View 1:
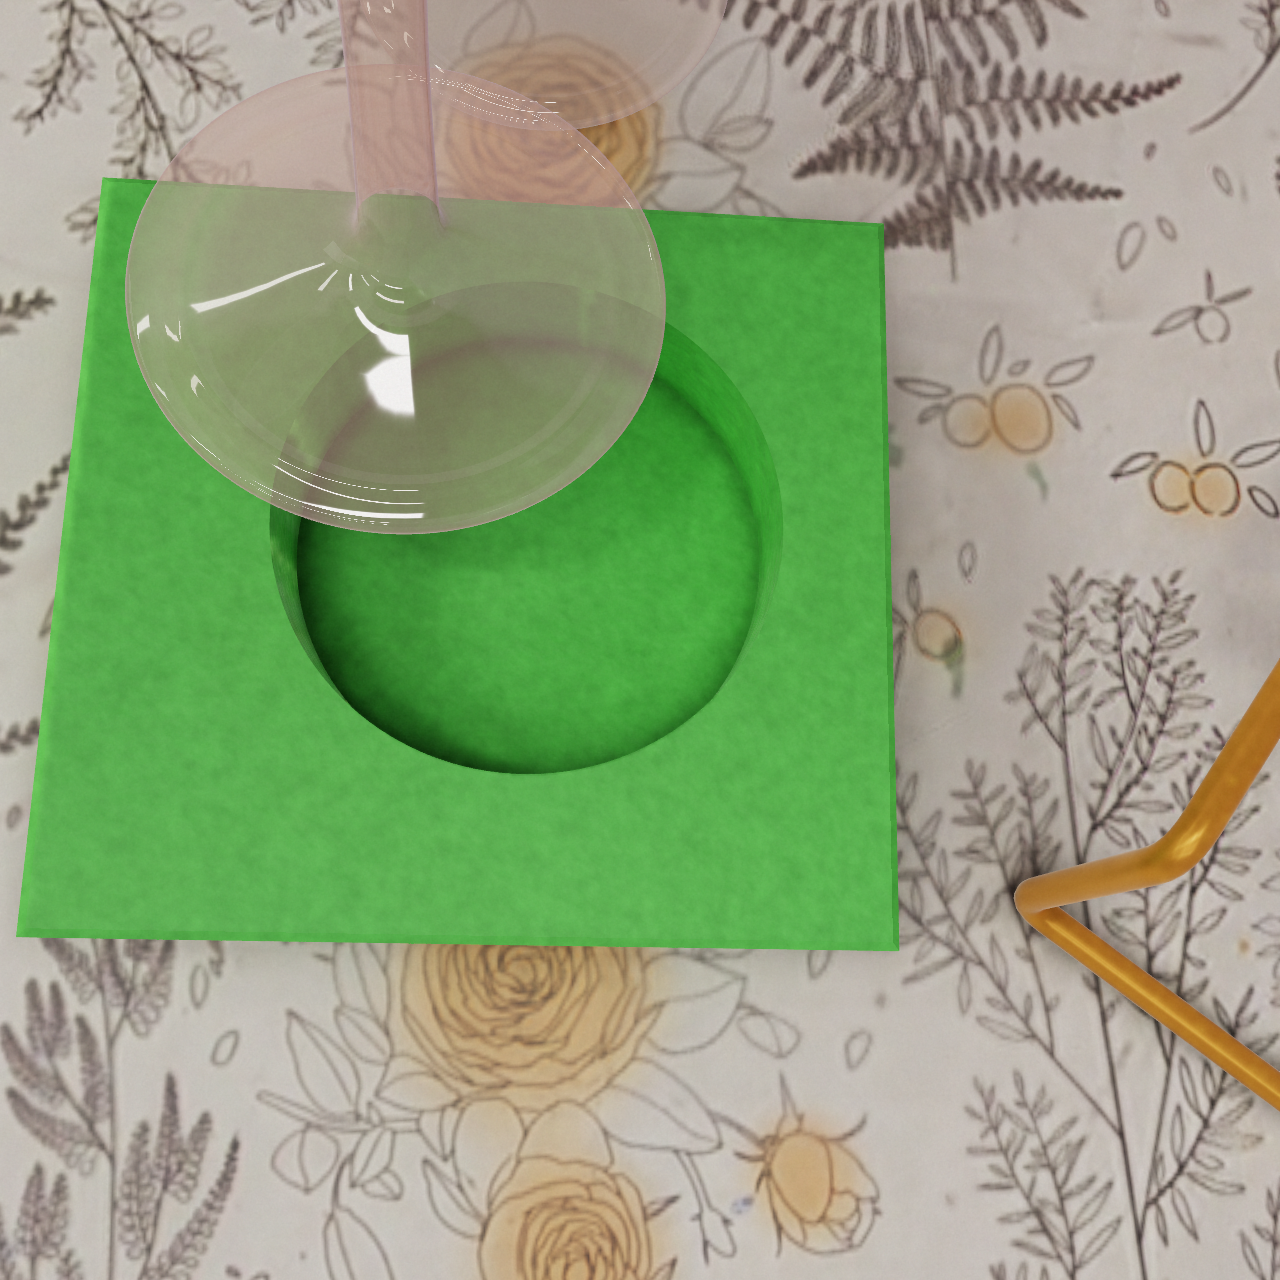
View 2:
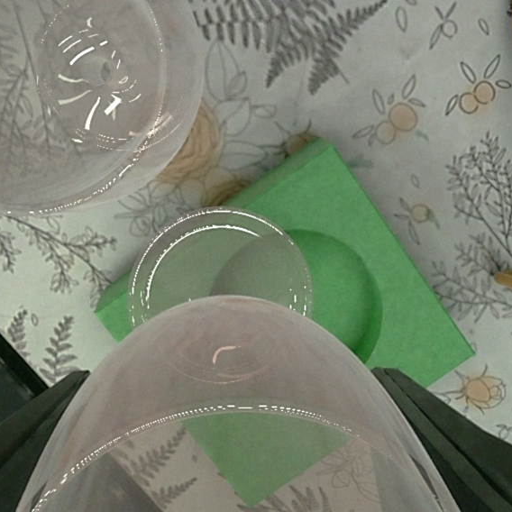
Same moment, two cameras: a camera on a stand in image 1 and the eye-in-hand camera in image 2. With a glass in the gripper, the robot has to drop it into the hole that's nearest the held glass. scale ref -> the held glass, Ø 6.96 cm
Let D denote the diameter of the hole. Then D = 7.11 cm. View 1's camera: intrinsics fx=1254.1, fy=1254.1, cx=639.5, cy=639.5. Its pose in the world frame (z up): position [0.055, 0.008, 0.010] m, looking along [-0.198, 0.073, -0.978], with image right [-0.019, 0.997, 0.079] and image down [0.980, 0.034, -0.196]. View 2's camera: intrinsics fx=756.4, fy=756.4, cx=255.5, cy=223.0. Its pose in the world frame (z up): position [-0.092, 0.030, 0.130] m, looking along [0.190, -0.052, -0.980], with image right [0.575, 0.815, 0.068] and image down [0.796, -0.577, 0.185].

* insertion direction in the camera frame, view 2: [-0.07, -0.18, 0.98]
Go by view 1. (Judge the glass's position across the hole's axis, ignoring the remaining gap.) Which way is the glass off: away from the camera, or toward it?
away
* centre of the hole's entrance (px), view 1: (530, 518)
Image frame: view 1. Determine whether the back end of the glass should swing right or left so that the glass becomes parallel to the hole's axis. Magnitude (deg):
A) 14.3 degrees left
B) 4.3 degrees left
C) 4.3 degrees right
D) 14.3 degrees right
B
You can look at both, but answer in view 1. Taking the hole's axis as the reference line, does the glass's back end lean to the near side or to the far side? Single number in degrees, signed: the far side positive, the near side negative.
5.2
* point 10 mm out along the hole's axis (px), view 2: (297, 324)
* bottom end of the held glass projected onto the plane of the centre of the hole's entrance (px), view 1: (413, 333)
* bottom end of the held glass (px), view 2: (220, 298)
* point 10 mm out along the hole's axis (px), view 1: (530, 495)
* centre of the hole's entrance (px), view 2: (294, 316)
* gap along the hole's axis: 1.23 cm
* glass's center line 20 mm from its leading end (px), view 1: (397, 198)
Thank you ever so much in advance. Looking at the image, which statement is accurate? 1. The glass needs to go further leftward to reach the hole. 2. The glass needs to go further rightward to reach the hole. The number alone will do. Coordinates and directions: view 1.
2
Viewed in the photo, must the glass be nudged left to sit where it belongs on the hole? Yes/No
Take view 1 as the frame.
No
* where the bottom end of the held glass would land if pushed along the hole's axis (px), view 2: (220, 289)
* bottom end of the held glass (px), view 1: (404, 293)
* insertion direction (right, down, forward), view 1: [-0.08, 0.20, 0.98]
